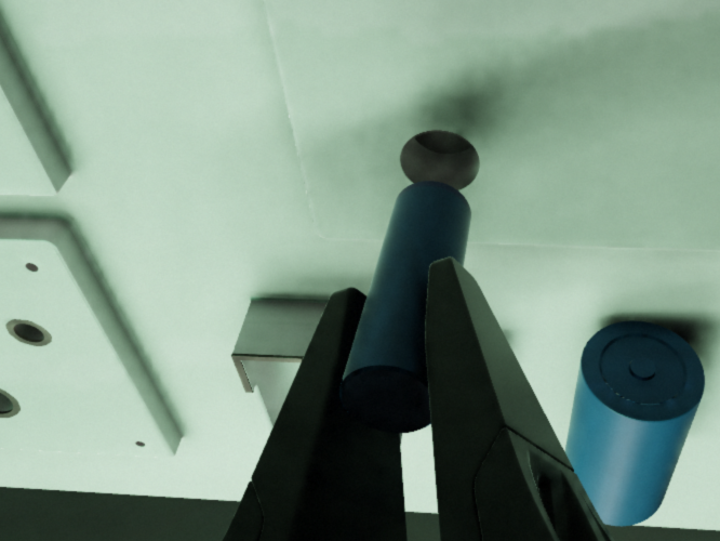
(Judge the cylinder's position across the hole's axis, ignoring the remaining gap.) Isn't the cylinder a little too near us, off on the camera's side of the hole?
No
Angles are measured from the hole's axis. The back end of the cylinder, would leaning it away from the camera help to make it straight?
Yes
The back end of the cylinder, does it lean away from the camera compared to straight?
No
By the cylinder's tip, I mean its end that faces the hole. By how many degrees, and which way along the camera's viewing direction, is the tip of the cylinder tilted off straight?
6° away from the camera
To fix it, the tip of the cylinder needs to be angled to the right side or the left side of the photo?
It needs to be angled to the left side.
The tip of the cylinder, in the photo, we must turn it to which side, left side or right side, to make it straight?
left
